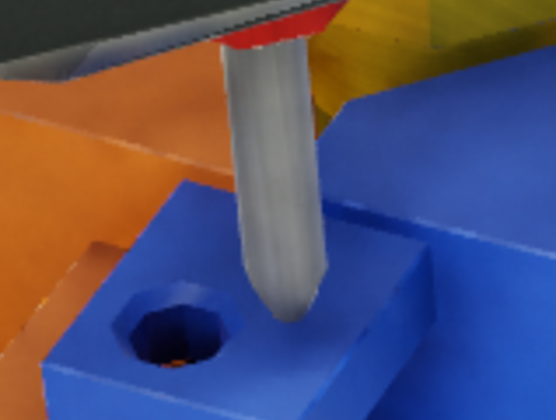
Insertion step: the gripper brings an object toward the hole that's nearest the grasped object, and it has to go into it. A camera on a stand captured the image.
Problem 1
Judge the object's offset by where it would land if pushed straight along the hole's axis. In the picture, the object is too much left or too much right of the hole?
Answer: Too much right
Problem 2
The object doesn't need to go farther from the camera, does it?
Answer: Yes, it does.
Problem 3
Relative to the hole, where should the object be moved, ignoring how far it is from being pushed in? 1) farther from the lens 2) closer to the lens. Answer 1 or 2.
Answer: 1
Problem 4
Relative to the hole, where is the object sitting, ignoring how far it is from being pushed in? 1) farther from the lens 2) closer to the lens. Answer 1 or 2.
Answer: 2
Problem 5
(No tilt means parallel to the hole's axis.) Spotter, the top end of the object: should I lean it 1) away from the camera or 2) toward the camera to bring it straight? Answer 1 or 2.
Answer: 1
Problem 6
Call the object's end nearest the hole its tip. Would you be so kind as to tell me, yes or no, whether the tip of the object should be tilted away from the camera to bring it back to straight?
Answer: No
